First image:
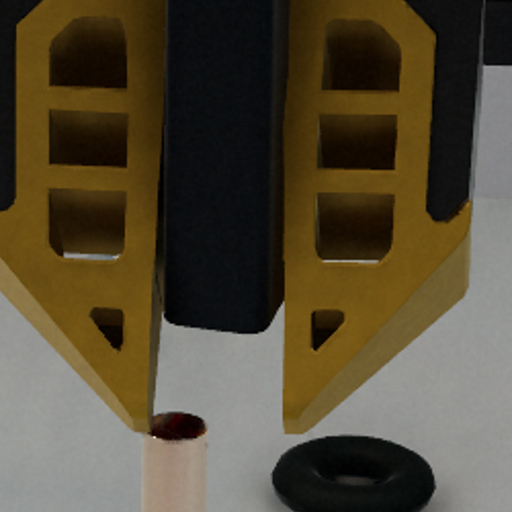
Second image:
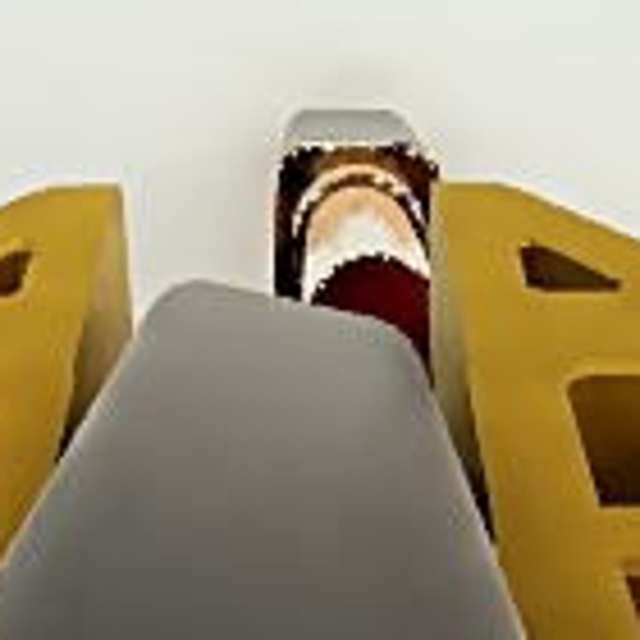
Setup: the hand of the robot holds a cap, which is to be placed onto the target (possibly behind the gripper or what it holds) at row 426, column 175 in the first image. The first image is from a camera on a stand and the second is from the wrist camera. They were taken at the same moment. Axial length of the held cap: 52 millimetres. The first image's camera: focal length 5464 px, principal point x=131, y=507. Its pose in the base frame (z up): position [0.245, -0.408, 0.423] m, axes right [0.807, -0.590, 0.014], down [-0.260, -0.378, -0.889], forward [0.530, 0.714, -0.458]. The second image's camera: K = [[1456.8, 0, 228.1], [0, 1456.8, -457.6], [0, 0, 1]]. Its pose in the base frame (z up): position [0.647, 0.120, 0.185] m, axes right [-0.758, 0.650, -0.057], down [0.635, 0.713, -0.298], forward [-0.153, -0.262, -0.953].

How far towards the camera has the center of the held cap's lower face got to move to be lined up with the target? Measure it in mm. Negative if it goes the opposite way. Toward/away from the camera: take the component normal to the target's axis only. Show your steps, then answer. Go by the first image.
Leading end at x=224, y=306, target at x=175, y=426
Gap along the axis ≈ 17.6 mm
Pushed straight on, it lands at x=221, y=420
Its miss has a component of 6.3 px away from the camera
Scale that way ≈ 3.18 px/mm
Offset = 6.3 / 3.18 = 2.0 mm
=> 2.0
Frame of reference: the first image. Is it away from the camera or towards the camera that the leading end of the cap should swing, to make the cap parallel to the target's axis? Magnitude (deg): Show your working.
Leading end at x=224, y=306
30 mm back along its center line: x=227, y=109
If it were straight, that would be at x=229, y=106
The difference has a component of 2.6 px towards the camera
At about 2.9 px/mm, that's 2.6 / 2.9 = 0.9 mm
Its back end leans asin(0.9 / 30) = 2° that way, so its leading end points away from the camera
=> towards, 2 degrees
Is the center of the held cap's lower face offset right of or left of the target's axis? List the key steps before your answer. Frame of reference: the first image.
Leading end at x=224, y=306, target at x=175, y=426
Gap along the axis ≈ 17.6 mm
Pushed straight on, it lands at x=221, y=420
Its miss has a component of 46.4 px right
Scale that way ≈ 7.17 px/mm
Offset = 46.4 / 7.17 = 6.5 mm
=> right
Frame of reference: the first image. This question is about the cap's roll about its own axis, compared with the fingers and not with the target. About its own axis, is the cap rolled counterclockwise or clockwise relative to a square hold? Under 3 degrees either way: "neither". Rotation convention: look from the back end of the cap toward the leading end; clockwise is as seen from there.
clockwise
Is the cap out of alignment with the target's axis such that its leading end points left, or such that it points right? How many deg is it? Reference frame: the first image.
right, 1 degree
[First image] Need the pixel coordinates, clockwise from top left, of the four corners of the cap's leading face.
x=186, y=277, x=289, y=290, x=263, y=336, x=159, y=323
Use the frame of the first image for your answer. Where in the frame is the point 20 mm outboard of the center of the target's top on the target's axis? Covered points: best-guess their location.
x=178, y=296
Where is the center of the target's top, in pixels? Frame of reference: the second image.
x=376, y=333
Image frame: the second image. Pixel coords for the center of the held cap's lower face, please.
x=265, y=460
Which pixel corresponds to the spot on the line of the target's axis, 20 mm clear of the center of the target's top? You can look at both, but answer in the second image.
x=392, y=422
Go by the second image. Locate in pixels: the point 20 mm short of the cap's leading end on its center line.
x=252, y=602
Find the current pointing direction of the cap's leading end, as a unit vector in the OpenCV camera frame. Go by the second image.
[0.05, 0.33, 0.94]
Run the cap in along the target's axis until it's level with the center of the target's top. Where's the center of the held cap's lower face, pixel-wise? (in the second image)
x=274, y=374
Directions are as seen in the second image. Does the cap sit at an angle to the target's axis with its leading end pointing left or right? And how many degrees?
left, 1 degree
